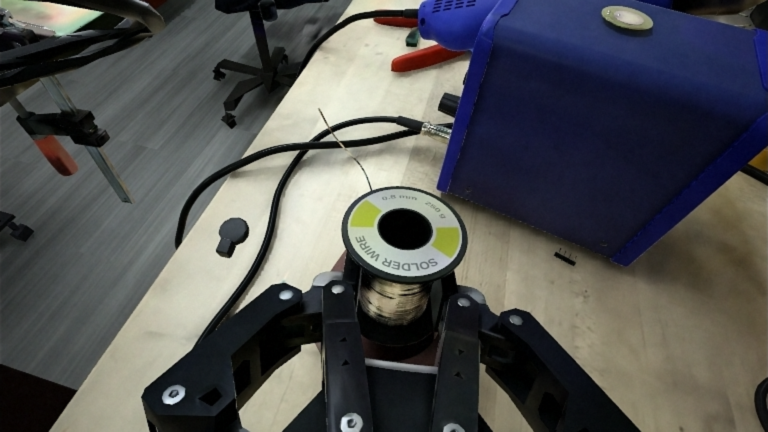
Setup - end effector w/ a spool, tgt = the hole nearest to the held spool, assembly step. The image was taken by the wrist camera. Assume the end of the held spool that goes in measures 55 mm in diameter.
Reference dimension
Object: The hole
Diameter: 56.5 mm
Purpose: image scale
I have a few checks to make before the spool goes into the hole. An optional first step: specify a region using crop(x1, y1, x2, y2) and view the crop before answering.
crop(300, 120, 600, 420)
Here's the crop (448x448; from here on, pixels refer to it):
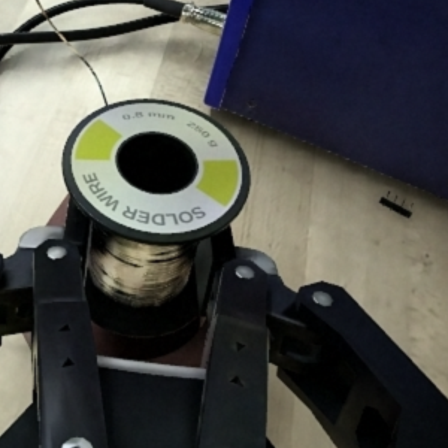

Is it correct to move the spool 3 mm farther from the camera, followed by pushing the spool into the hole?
No. That move goes the wrong way. Swing the spool's upper end 8° closer to the camera, pivoting on its lower end. Shift the spool 3 mm closer to the camera. Then slide it straight in.
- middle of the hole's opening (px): (135, 278)
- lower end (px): (137, 264)
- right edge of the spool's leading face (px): (214, 279)
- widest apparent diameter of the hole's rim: 157 px
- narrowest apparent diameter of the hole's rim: 148 px
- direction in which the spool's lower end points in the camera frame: [-0.09, 0.69, 0.72]
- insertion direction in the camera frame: [-0.06, 0.59, 0.80]
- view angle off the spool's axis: 33°
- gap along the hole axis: 5 mm
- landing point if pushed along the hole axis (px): (136, 270)
